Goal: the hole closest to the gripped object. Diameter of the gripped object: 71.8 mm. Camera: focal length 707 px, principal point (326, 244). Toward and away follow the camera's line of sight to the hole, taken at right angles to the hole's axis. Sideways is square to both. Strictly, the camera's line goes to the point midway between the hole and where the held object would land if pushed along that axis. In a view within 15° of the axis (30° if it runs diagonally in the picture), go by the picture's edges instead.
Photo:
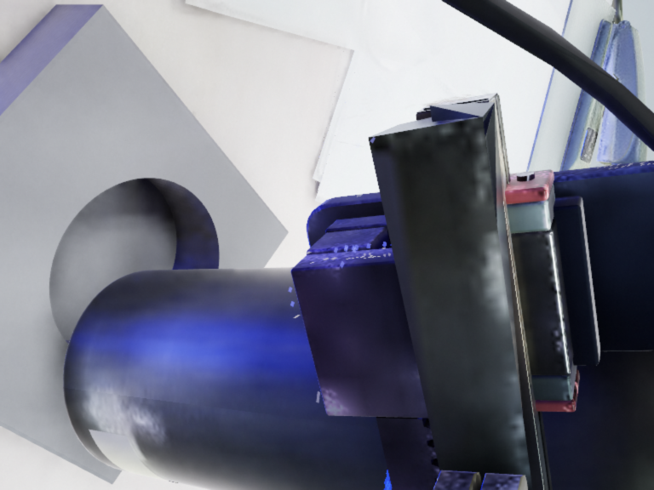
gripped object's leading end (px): (143, 368)
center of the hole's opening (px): (142, 273)
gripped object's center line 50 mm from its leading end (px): (247, 378)
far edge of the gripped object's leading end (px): (205, 396)
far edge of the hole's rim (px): (204, 310)
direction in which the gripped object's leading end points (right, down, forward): [-0.82, 0.03, 0.56]
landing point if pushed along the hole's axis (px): (116, 351)
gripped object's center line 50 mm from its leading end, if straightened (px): (230, 420)

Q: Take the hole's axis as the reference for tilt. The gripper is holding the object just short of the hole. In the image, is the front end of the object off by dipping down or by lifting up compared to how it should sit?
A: down

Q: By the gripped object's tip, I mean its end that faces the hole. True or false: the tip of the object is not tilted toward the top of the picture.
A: True
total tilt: 17°
